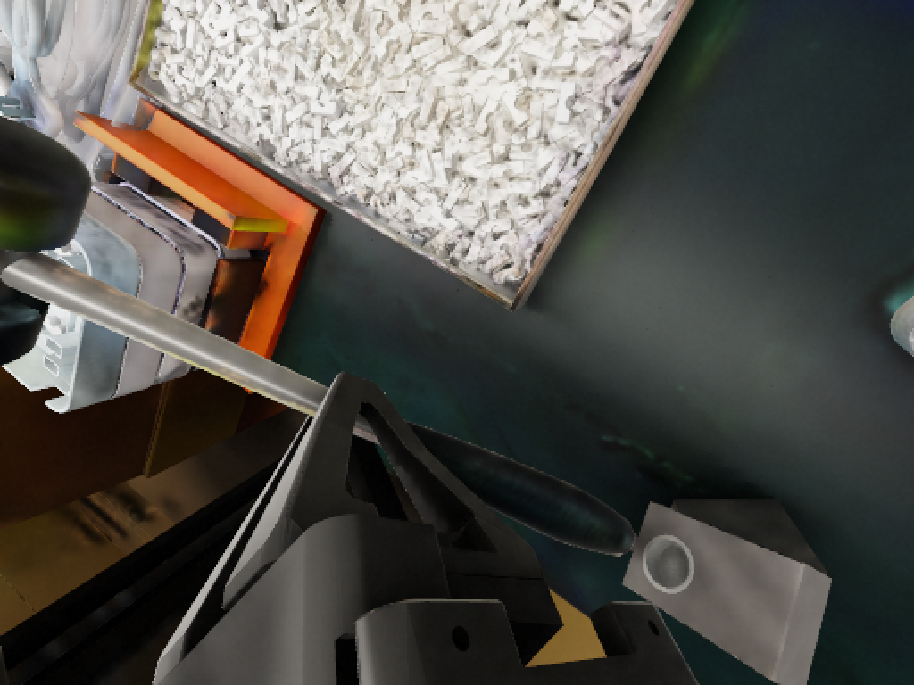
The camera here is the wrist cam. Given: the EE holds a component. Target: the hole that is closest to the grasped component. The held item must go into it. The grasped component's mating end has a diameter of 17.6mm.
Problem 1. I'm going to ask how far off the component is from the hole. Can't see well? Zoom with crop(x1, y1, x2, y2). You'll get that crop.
crop(540, 450, 720, 630)
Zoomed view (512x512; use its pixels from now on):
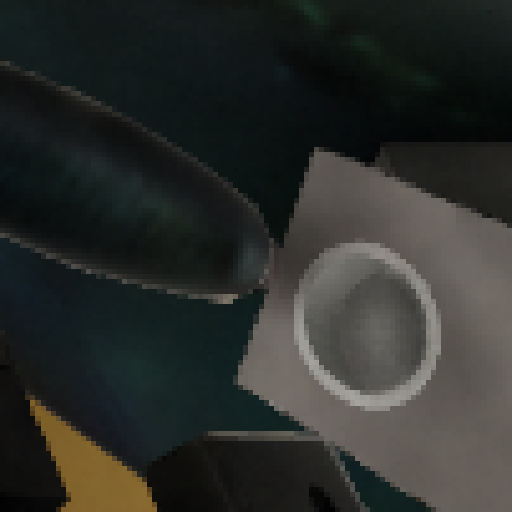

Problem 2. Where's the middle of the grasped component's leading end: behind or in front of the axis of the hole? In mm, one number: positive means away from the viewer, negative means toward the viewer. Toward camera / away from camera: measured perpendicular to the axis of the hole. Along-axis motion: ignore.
13

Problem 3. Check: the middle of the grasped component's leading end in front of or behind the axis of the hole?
behind

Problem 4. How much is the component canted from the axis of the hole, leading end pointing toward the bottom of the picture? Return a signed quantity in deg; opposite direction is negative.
0

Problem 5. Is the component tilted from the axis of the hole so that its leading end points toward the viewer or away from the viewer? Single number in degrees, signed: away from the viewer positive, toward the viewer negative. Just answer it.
-1
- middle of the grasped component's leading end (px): (258, 261)
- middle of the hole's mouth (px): (363, 322)
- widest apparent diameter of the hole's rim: 143 px
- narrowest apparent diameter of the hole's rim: 120 px
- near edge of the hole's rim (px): (426, 350)
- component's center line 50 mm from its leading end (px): (64, 173)
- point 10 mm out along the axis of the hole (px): (329, 308)
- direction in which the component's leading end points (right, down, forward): [0.77, 0.47, 0.43]
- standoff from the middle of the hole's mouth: 11 mm
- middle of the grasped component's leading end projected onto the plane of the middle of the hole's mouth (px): (294, 276)
